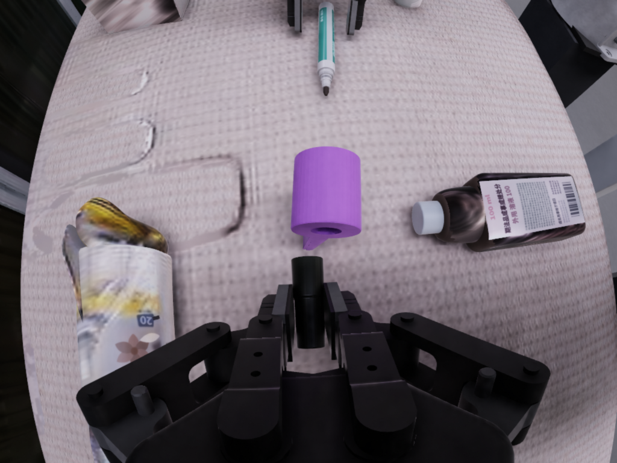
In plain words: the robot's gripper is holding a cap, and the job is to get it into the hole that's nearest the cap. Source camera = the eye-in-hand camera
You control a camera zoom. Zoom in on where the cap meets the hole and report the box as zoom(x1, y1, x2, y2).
zoom(200, 200, 400, 400)
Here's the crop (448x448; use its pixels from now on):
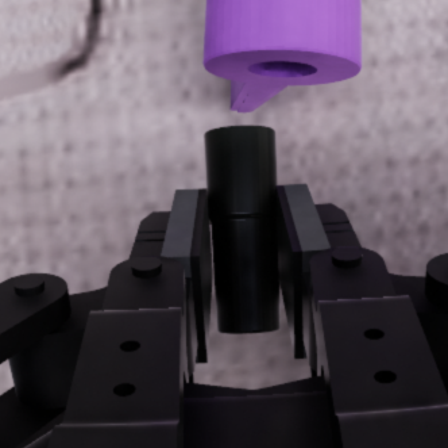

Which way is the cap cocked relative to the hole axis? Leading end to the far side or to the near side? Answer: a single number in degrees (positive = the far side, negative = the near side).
3

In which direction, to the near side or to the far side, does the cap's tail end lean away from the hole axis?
near side

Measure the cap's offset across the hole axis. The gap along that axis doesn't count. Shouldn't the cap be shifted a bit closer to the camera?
No

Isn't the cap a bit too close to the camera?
Yes

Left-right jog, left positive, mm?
-9 mm

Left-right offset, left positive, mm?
9 mm

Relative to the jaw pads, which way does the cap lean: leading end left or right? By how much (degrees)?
0 deg

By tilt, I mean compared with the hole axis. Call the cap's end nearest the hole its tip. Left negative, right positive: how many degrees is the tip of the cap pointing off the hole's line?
-5°

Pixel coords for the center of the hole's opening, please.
(282, 69)

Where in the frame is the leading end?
(239, 132)

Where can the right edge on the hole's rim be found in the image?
(317, 70)

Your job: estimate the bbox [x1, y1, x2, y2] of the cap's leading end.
[203, 124, 275, 139]

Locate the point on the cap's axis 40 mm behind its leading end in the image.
(248, 313)

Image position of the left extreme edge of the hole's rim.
(247, 68)

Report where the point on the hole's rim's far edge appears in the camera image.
(281, 77)

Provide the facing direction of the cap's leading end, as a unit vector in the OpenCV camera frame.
[-0.05, -0.96, 0.28]

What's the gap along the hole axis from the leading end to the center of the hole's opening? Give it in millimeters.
16 mm

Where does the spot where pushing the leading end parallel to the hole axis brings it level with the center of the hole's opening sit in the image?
(242, 61)

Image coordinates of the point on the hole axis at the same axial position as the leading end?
(280, 137)
